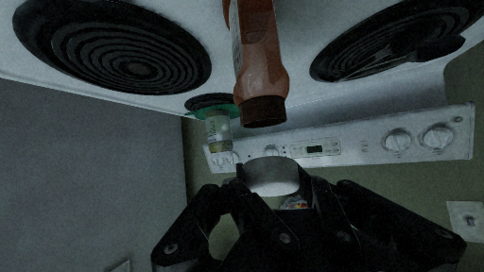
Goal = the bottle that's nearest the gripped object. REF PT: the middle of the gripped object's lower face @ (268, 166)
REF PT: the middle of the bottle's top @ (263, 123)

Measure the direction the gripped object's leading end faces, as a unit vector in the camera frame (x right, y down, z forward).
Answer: [-0.02, -0.84, 0.53]
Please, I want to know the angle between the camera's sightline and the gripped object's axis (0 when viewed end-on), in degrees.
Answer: 69.7 deg
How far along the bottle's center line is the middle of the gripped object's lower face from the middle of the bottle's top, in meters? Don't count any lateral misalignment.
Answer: 0.0440 m
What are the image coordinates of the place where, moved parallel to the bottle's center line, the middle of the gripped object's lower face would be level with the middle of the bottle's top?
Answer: (263, 123)
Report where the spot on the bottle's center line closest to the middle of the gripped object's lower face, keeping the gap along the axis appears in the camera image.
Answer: (269, 166)
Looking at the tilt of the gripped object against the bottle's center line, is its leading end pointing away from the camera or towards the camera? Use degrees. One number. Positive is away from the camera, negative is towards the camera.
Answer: +26.3
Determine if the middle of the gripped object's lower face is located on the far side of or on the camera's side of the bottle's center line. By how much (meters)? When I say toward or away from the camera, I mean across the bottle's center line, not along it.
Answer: Unclear from this view: probably between 0.0120 m to the camera's side and 0.0130 m to the far side. I'd look again from closer, or from another side.
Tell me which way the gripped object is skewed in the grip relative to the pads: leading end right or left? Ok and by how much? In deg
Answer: Right, 0.8 deg
